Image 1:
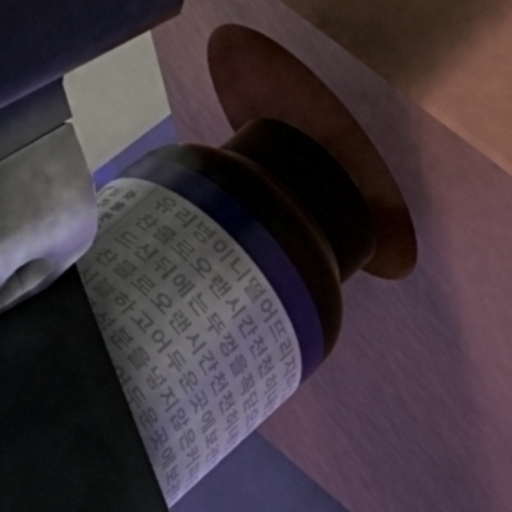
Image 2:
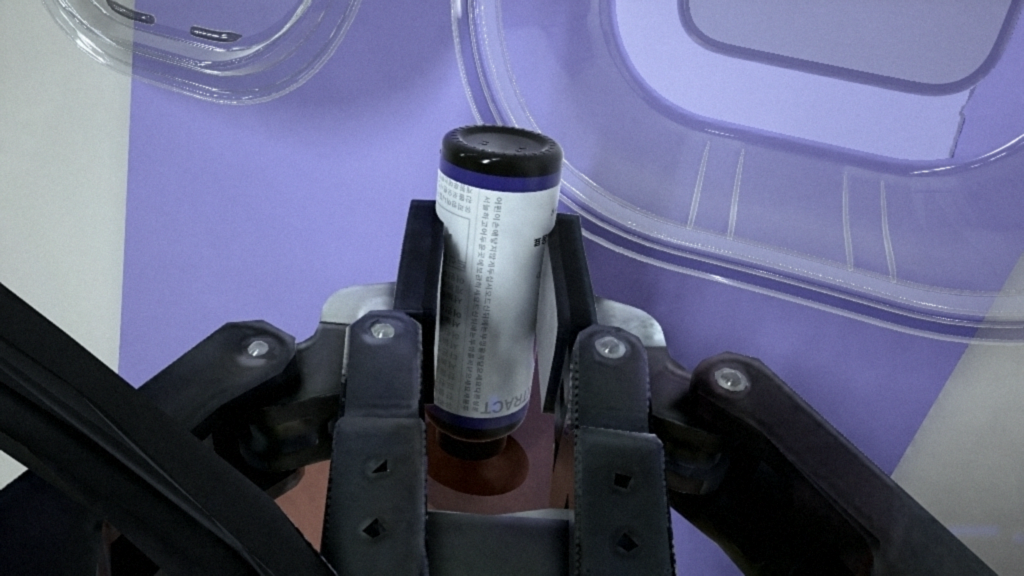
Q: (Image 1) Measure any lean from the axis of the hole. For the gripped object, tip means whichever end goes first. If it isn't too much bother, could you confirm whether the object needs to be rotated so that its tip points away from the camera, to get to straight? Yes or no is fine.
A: No

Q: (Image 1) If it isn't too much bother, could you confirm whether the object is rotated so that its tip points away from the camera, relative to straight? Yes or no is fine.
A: Yes

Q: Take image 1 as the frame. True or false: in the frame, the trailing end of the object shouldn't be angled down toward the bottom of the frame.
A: True

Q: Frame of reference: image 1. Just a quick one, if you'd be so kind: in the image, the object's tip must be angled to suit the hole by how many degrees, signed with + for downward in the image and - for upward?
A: +3°

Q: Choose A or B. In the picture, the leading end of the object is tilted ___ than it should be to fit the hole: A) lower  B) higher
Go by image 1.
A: B

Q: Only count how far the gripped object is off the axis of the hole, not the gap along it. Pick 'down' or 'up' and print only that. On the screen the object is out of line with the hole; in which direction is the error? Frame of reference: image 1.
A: down

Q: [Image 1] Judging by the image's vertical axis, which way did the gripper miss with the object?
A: Down

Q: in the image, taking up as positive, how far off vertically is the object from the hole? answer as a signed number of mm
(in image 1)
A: -2.5 mm
